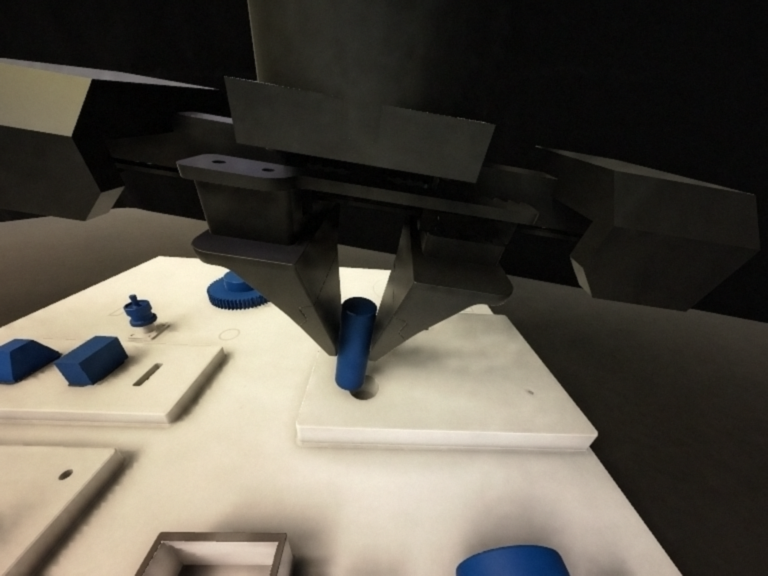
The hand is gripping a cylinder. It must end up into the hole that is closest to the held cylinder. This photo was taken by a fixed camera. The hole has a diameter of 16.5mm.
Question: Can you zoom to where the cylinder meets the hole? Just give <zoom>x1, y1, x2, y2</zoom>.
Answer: <zoom>260, 260, 430, 430</zoom>
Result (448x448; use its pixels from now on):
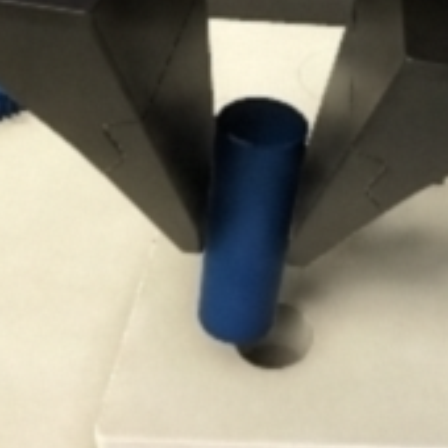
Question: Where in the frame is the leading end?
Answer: (237, 313)
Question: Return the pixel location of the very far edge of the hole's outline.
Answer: (273, 302)
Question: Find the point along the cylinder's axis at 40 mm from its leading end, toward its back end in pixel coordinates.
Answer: (257, 161)
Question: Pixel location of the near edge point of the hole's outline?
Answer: (273, 368)
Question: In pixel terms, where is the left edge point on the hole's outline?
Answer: (233, 334)
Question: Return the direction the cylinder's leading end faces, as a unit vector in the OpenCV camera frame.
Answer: [-0.16, 0.87, 0.47]
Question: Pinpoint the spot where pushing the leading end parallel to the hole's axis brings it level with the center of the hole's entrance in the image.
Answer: (236, 323)
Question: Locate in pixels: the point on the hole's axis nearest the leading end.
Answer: (274, 323)
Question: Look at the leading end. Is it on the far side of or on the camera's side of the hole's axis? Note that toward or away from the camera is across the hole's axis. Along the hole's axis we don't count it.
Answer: far side
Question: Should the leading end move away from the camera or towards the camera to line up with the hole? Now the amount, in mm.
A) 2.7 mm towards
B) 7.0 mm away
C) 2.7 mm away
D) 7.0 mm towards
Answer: A
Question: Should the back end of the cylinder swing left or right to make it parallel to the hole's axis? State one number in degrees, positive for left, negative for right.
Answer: 5
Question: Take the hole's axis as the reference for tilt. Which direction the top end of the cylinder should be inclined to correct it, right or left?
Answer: It should be inclined to the left.
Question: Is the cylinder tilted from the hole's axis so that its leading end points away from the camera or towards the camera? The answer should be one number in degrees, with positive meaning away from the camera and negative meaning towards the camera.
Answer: 1
